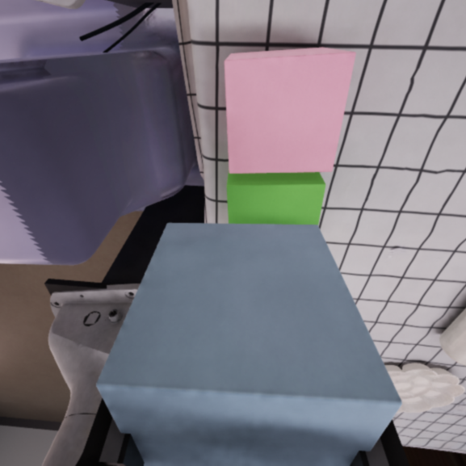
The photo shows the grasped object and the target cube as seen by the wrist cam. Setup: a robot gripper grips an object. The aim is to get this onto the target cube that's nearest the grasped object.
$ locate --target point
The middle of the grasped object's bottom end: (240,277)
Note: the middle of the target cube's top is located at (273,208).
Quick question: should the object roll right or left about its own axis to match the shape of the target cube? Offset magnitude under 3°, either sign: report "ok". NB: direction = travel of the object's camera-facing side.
ok
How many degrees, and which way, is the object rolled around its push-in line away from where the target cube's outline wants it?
2° clockwise.
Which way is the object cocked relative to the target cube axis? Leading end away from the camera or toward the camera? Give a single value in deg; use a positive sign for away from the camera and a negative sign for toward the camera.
4
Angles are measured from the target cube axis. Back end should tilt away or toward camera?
away
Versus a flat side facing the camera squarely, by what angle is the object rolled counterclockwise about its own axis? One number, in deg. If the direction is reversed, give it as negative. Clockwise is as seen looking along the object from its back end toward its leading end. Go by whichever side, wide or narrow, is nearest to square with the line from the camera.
-1
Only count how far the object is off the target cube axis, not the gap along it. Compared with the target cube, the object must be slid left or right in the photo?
Right
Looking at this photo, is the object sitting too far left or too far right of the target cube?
It's sitting too far left.
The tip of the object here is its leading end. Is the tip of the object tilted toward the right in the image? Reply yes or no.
no
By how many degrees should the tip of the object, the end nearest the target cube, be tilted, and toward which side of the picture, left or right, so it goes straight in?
2° to the right
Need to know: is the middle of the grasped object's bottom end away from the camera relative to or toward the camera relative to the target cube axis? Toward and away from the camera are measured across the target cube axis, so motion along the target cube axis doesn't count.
toward
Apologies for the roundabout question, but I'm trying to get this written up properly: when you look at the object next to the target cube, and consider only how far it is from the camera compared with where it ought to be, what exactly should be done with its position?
Move it farther from the camera
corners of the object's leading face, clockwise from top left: (166,221), (318,223), (298,322), (181,318)
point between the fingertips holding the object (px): (240,347)
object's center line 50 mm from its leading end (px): (240,380)
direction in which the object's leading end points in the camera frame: [0.07, -0.50, 0.86]
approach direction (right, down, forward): [0.09, -0.55, 0.83]
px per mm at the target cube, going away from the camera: 1.1
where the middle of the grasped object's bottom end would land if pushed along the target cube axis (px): (241,204)
